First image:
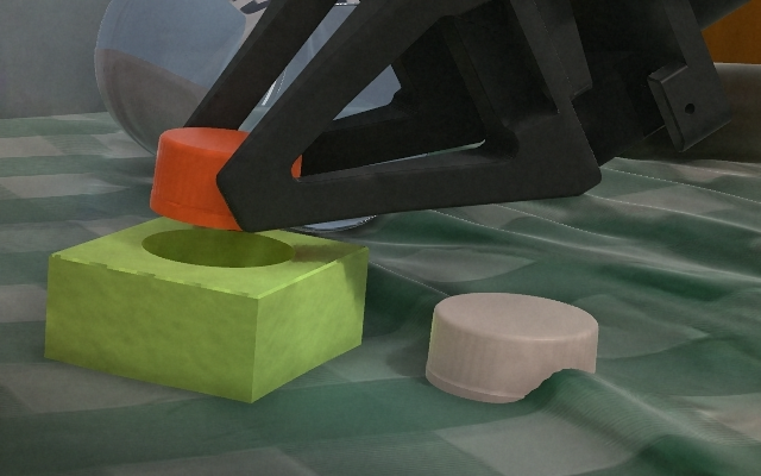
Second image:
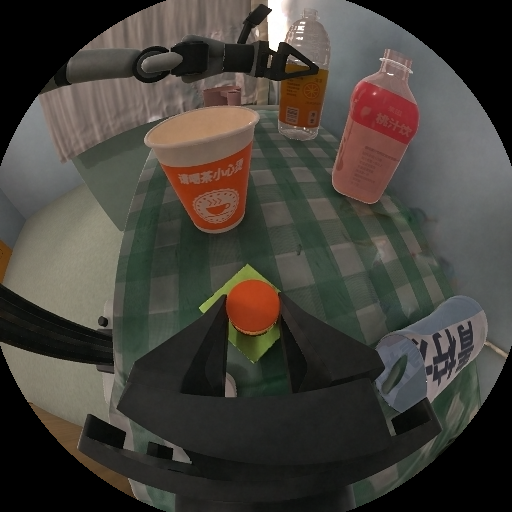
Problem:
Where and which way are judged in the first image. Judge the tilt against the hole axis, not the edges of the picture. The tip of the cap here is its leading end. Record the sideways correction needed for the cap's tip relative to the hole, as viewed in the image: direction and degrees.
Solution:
Right, 2.8°
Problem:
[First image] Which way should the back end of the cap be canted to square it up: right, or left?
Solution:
It should be canted left.
